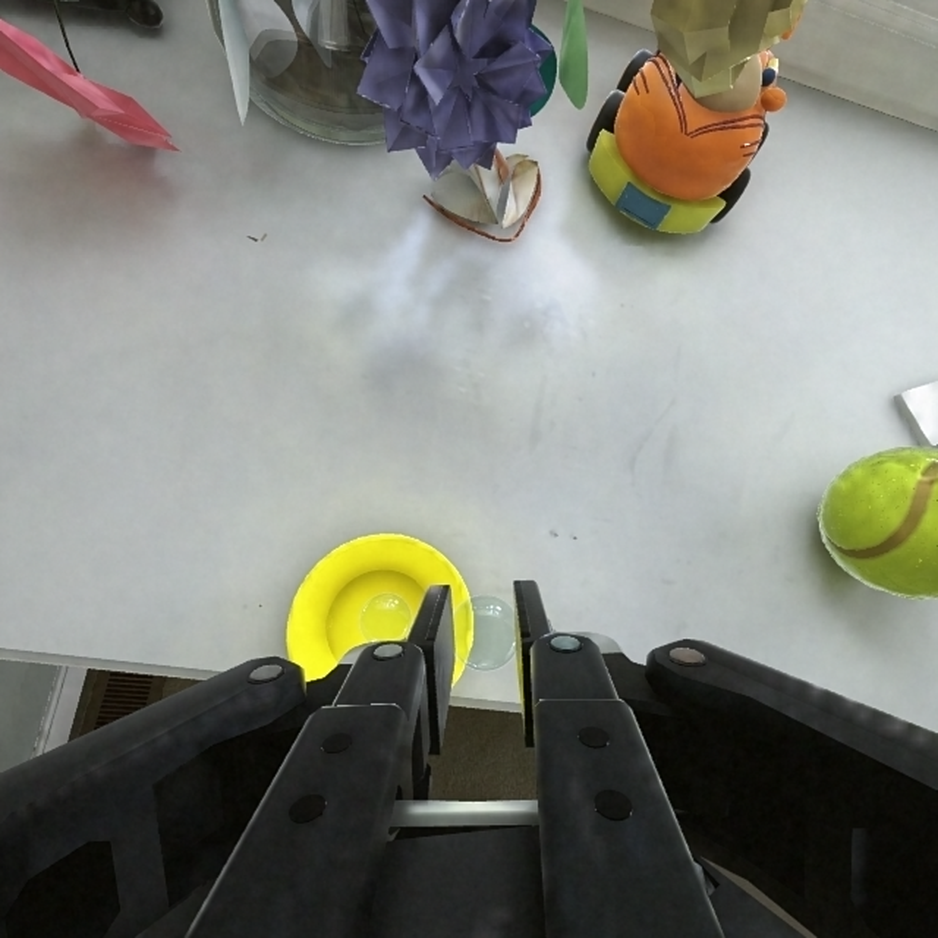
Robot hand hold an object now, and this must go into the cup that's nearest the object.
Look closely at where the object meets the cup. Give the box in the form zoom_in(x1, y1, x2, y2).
zoom_in(240, 440, 720, 920)
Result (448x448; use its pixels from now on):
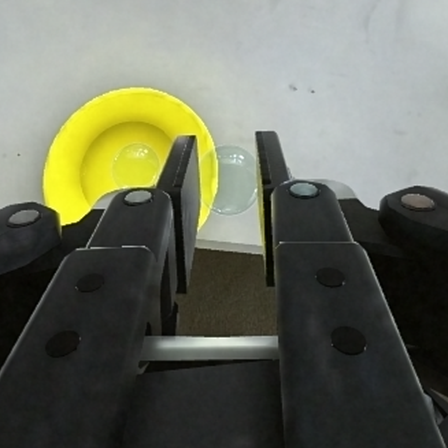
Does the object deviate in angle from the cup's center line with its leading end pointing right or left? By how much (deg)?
15° right
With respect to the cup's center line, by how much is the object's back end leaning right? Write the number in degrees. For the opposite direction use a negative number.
-15
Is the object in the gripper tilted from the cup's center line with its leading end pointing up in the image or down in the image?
Up
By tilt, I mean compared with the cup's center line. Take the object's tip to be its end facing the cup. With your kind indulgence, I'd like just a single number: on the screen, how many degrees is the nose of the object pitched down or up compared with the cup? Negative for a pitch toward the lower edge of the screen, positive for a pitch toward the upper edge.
+7°
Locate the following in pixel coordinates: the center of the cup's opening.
(134, 173)
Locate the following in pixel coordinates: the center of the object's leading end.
(228, 178)
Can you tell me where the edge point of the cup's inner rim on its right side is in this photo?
(213, 173)
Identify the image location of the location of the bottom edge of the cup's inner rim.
(129, 262)
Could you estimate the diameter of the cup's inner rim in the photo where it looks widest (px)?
172
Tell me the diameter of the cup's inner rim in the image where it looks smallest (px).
158
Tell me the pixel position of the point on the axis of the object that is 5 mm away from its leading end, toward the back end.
(228, 181)
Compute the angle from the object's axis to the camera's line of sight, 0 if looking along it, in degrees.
10
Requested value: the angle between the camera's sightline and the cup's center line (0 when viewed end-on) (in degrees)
3
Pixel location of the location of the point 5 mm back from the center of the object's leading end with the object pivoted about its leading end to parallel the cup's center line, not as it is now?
(232, 179)
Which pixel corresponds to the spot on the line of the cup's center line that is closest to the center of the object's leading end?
(138, 177)
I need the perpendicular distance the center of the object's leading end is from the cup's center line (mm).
25.6
